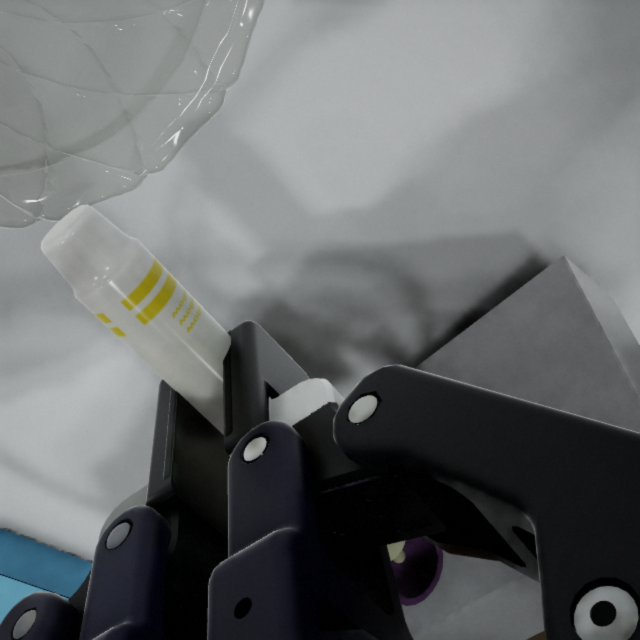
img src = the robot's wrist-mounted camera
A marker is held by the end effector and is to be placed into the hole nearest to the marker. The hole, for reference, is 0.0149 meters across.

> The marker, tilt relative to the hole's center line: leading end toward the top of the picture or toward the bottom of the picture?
down
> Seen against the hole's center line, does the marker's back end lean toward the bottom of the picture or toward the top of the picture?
up
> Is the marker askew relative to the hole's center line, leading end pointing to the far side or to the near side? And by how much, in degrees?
far side, 5°
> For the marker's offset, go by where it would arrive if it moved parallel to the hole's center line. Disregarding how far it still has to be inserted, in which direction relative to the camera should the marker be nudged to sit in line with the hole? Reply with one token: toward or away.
toward
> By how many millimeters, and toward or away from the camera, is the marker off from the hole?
3.1 mm away from the camera.
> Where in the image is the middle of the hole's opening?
[413, 566]
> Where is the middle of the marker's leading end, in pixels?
[402, 559]
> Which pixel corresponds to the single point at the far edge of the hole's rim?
[394, 557]
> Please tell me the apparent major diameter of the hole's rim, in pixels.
64 px
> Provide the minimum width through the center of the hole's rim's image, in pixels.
44 px
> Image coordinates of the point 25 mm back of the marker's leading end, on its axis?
[344, 503]
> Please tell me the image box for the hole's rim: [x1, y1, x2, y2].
[391, 536, 437, 598]
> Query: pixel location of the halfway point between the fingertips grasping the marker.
[237, 380]
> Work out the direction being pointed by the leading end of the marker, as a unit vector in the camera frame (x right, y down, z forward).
[0.57, 0.66, 0.48]
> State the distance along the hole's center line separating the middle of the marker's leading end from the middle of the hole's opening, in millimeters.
1.3 mm
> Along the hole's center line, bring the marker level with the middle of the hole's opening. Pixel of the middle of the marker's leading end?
[405, 561]
